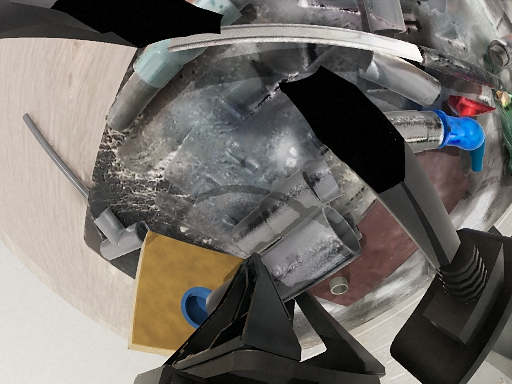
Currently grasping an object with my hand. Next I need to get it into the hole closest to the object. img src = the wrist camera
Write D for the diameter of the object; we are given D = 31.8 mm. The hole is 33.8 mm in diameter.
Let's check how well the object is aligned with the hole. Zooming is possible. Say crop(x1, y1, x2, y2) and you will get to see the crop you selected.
crop(160, 134, 410, 384)
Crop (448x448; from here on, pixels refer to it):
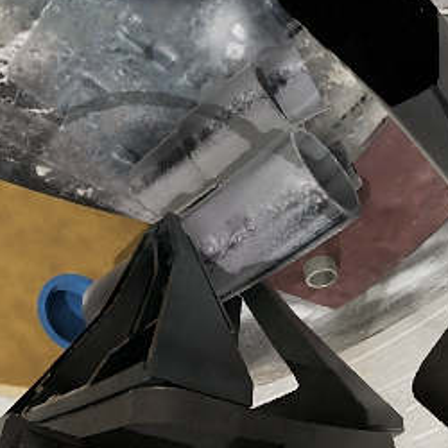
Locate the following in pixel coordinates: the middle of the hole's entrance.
(79, 312)
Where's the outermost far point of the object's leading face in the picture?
(136, 295)
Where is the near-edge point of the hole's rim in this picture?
(53, 330)
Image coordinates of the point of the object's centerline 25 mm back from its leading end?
(150, 292)
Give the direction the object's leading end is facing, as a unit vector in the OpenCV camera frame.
[-0.62, 0.65, 0.44]
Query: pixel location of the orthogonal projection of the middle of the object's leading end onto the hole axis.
(101, 294)
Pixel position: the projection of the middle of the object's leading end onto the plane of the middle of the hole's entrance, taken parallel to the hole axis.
(91, 329)
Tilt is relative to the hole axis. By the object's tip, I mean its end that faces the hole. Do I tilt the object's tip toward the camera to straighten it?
No.
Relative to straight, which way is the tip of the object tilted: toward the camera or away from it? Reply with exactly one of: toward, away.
toward
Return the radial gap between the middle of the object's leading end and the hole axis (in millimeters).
9.7
